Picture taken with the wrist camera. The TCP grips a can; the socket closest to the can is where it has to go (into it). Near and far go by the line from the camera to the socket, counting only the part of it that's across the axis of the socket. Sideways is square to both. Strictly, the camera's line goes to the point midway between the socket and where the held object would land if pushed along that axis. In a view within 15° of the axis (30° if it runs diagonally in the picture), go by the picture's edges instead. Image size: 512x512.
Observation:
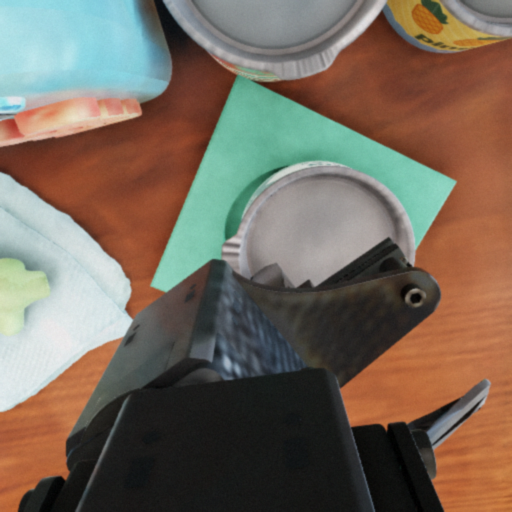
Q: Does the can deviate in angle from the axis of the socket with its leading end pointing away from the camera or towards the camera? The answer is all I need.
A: Away

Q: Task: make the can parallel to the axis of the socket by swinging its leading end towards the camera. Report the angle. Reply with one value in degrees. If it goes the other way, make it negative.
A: 3

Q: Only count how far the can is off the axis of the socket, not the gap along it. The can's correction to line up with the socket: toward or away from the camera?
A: Away

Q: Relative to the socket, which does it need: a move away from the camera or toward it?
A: away

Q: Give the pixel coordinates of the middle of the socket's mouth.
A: [298, 240]

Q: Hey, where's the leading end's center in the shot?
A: [315, 238]

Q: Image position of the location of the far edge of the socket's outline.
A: [322, 304]

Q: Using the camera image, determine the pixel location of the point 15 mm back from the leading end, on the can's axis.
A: [319, 247]

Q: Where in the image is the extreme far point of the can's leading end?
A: [339, 303]

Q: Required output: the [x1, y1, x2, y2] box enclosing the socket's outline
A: [223, 165, 373, 308]

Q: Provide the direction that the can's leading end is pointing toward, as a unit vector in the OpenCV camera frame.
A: [0.01, -0.28, 0.96]

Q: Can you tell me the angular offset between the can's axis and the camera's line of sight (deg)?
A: 16

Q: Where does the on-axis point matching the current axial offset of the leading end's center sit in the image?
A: [299, 245]

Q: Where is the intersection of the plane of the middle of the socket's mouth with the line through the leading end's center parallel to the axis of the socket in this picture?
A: [312, 233]

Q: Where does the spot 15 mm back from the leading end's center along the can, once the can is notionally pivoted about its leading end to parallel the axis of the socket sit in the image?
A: [319, 248]
